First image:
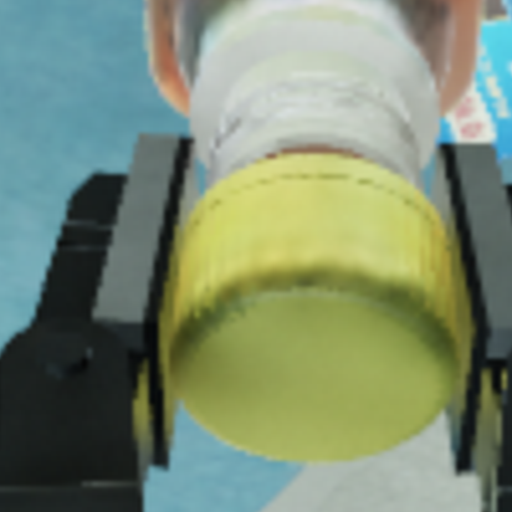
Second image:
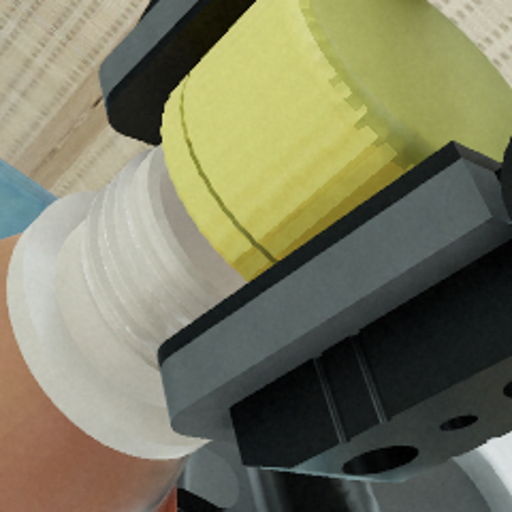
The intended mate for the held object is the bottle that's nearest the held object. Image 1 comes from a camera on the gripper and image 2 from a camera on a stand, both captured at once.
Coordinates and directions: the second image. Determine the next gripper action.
It's lined up and straight, so guide it straight on.
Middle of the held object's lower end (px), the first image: [314, 250]
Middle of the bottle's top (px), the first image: [314, 215]
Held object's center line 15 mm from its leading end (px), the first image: [314, 343]
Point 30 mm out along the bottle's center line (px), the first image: [314, 397]
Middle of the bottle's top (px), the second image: [240, 225]
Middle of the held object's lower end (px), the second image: [279, 192]
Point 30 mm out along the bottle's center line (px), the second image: [449, 50]
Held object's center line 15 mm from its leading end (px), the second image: [378, 105]
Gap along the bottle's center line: 7 mm
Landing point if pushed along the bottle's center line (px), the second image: [240, 225]
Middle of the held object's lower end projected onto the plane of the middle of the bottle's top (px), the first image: [314, 215]
